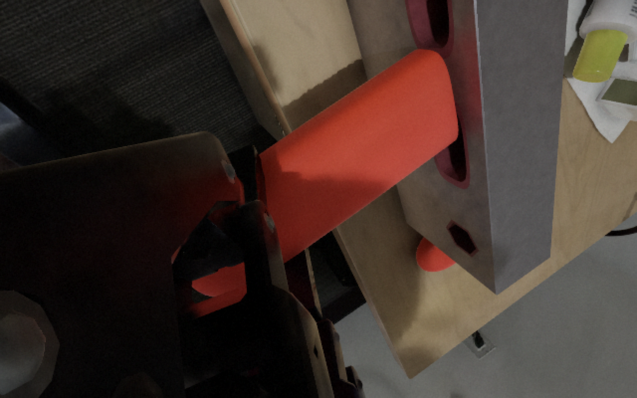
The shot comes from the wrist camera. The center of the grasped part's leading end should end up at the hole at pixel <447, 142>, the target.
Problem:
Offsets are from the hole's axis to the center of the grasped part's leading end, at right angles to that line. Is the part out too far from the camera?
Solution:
No
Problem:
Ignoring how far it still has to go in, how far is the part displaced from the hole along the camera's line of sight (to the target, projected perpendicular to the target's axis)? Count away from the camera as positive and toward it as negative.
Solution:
-17 mm
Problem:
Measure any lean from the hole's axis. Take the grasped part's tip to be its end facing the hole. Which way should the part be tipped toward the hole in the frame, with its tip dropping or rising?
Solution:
dropping
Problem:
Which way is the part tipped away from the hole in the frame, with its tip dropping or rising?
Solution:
rising
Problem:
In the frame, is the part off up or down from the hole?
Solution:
up
